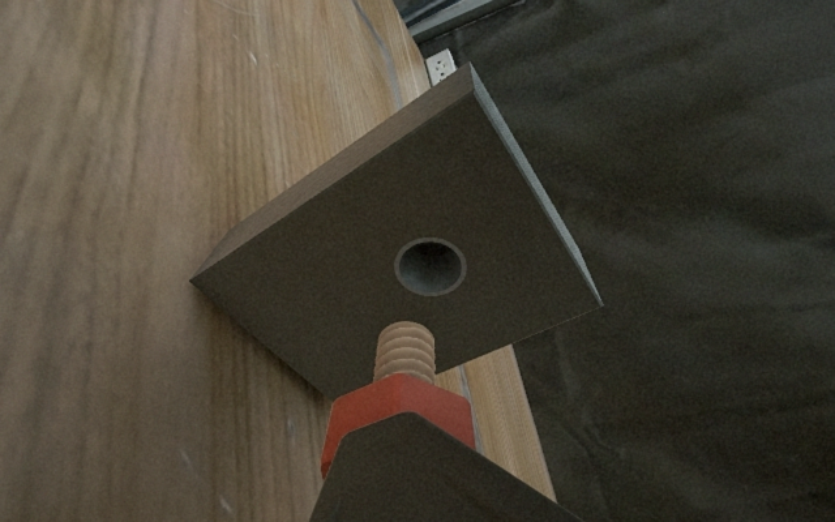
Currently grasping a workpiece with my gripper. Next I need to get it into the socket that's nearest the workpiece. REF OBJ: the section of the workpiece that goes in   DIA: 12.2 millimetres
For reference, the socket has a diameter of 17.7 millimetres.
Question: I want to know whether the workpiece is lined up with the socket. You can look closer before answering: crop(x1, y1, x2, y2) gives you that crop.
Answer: crop(250, 170, 540, 460)
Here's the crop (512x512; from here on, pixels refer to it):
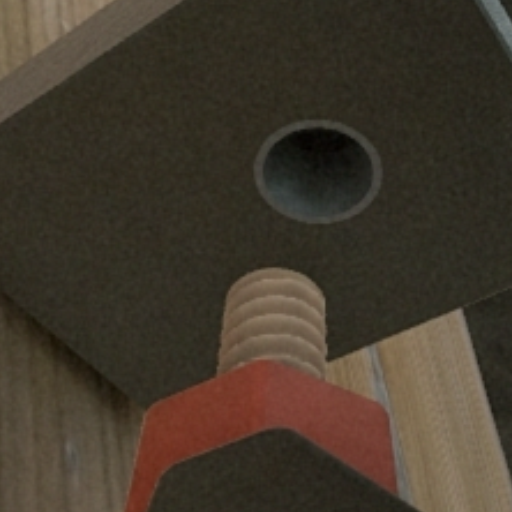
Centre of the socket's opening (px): (317, 174)
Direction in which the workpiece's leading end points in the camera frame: [0.01, -0.53, 0.85]
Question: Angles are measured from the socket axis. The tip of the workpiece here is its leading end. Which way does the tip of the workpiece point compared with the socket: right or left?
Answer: Left
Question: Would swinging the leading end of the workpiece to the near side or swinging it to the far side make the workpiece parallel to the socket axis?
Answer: Near side
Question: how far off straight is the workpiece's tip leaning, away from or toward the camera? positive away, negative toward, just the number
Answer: +3°
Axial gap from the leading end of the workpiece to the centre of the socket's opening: 33 mm
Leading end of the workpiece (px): (275, 301)
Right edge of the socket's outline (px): (372, 178)
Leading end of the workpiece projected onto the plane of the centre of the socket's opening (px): (292, 149)
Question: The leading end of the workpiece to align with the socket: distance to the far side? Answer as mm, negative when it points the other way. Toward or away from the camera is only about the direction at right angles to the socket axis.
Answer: 4
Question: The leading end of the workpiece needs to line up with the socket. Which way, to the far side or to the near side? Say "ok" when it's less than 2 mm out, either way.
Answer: Far side
